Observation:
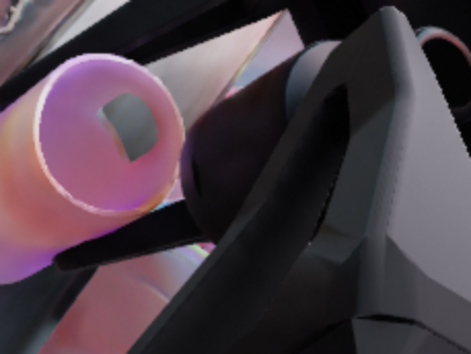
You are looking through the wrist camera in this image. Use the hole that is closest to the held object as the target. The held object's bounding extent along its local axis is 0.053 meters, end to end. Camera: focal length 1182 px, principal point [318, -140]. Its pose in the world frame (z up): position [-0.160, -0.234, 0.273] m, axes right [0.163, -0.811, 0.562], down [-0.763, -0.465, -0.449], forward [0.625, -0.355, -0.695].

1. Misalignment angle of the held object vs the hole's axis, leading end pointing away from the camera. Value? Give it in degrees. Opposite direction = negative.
-2
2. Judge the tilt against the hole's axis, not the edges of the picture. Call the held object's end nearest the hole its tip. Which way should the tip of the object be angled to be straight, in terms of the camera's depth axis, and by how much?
Away from the camera, 2°
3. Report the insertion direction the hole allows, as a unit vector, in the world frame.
[0.00, 0.00, -1.00]
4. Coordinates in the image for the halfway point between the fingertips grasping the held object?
[407, 59]
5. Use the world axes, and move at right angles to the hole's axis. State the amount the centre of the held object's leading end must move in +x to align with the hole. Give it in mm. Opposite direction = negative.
8.5
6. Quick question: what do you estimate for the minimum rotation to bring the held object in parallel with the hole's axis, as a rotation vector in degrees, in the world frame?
[-1, -2, 0]
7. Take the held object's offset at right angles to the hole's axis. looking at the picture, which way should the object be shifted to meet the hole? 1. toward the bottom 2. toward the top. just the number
2
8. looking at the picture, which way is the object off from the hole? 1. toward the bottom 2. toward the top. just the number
1
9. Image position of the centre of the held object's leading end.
[246, 181]
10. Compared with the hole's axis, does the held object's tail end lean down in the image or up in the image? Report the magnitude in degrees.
up, 1 deg
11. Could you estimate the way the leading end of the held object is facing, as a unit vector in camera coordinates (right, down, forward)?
[-0.58, 0.47, 0.67]
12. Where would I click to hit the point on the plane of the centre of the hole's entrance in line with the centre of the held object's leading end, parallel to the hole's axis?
[184, 212]
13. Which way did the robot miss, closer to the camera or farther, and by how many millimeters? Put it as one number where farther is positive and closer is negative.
+5.7 mm
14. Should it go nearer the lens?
Yes
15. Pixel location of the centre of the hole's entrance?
[111, 133]
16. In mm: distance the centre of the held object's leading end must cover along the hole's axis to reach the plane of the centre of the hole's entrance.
22.2 mm
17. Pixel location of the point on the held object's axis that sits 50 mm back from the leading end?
[434, 79]
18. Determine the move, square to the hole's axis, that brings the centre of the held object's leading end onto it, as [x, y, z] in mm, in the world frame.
[8.5, 17.9, 0.0]
